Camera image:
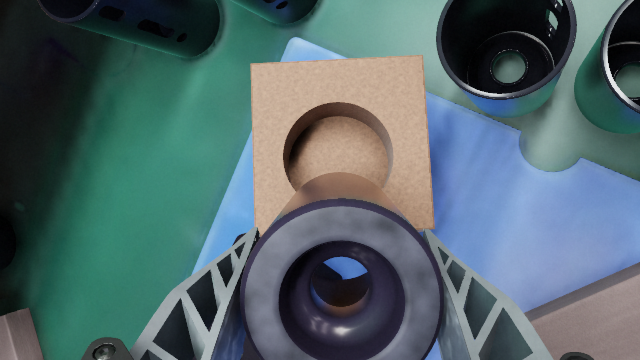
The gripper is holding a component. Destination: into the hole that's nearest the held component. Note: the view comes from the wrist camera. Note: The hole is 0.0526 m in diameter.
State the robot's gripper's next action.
Tilt the component's back end 12° toward the top of the picture, pivoting on its leading end. Move the component 1 mm left and 35 mm toward the top of the picture. Then slide it straight in.
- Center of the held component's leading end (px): [339, 228]
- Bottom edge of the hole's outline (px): [338, 211]
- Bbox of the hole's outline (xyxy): [282, 102, 393, 211]
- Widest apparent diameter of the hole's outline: 111 px
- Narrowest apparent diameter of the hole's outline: 108 px
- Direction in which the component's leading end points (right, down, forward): [0.03, -0.08, 1.00]
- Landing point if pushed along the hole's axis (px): [339, 228]
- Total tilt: 12°
